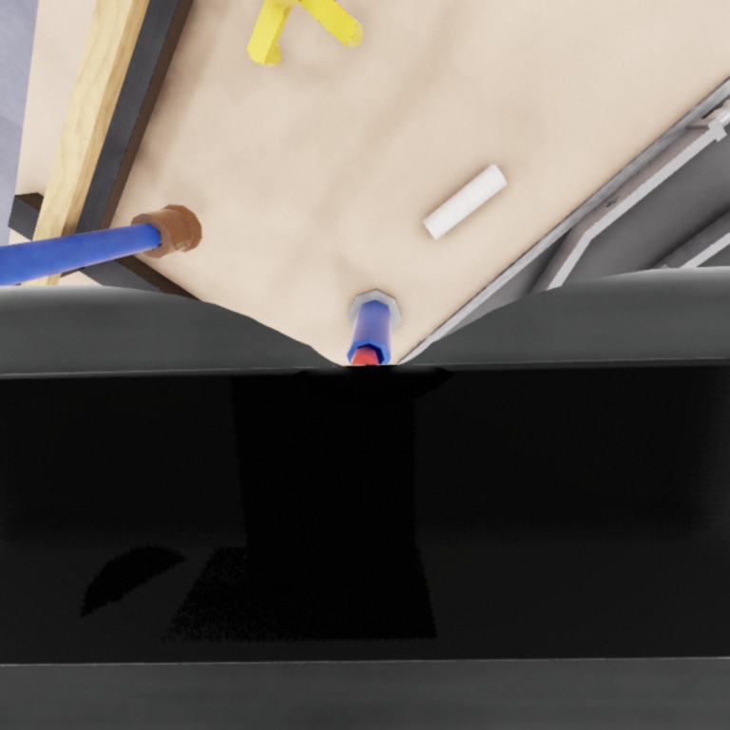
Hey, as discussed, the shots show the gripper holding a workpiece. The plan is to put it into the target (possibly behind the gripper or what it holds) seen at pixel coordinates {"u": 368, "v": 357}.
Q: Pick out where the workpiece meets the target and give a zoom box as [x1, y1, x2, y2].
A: [310, 300, 410, 400]
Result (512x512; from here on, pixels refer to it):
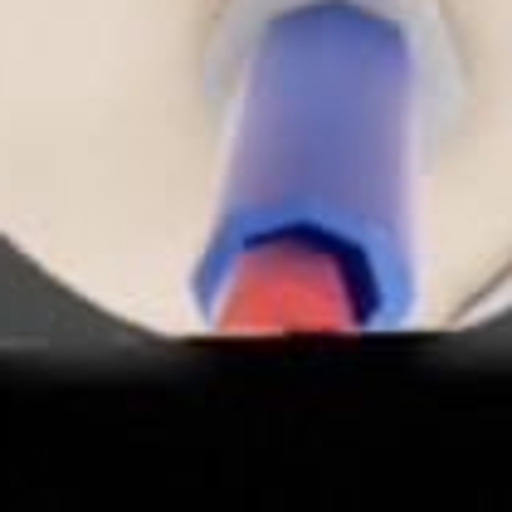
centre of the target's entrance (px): x=301, y=293
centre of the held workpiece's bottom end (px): x=281, y=302
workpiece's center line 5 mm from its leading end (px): x=281, y=313
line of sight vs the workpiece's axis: 16°
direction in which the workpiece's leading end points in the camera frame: [0.00, -0.30, 0.95]
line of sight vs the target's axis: 29°
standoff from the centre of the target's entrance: 2.8 mm
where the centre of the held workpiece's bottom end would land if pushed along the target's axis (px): x=283, y=293
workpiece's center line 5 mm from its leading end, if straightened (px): x=279, y=320
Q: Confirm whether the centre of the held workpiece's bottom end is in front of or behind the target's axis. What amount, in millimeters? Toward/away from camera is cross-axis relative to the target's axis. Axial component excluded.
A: behind, 0.3 mm
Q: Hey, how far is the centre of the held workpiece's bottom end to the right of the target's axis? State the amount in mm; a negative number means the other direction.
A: -2.5
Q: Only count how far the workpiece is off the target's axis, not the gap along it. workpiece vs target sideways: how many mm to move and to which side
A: 2.5 mm, right
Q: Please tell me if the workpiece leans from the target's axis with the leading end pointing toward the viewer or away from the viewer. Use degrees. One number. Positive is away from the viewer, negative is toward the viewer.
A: 13
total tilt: 13°
